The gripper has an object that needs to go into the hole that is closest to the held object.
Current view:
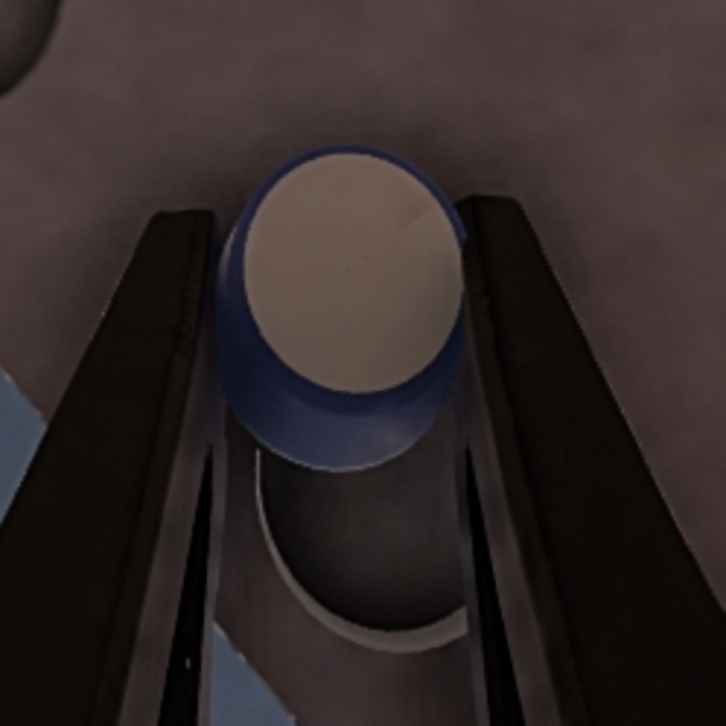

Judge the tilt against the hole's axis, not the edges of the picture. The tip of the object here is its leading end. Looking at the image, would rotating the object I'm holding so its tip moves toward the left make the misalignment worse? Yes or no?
Yes

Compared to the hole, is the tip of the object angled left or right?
Left.

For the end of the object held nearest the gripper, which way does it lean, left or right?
right

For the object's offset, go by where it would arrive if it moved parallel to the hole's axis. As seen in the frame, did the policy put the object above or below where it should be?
Above

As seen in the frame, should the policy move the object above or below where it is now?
Below

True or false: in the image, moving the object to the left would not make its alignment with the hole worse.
False

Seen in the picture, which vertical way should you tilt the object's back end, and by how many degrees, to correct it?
Down, 10°

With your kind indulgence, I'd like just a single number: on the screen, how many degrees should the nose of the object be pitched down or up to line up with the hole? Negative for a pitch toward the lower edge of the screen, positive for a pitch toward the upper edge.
+10°

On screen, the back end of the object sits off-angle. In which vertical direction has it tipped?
Up
